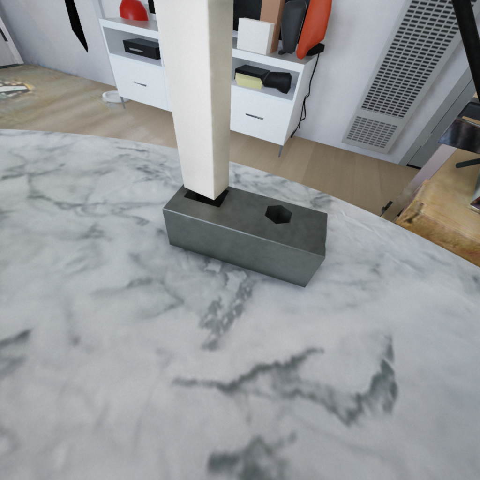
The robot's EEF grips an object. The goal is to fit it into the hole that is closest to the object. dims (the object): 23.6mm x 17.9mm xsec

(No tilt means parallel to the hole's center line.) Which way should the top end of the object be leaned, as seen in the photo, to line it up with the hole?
Right
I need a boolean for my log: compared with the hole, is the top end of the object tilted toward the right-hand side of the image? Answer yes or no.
no
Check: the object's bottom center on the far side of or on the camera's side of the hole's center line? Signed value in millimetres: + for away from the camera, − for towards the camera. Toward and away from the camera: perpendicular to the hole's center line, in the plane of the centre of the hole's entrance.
4
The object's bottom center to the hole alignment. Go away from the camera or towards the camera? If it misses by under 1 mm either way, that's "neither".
Towards
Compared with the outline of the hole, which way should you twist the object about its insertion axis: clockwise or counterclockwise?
Twist it counterclockwise.
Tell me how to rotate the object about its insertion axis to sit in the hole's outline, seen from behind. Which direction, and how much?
Counterclockwise, 12.0 degrees
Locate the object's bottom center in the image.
(206, 186)
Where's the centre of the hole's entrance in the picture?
(207, 193)
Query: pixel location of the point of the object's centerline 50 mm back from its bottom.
(201, 101)
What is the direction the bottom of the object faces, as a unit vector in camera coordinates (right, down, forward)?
[-0.06, 0.63, 0.78]
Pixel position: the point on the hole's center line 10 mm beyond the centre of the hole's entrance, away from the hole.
(206, 180)
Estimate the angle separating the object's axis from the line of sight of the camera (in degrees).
52.5°
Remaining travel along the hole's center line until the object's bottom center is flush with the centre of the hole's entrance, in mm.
3 mm
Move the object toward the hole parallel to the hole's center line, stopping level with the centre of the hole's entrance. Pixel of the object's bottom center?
(206, 189)
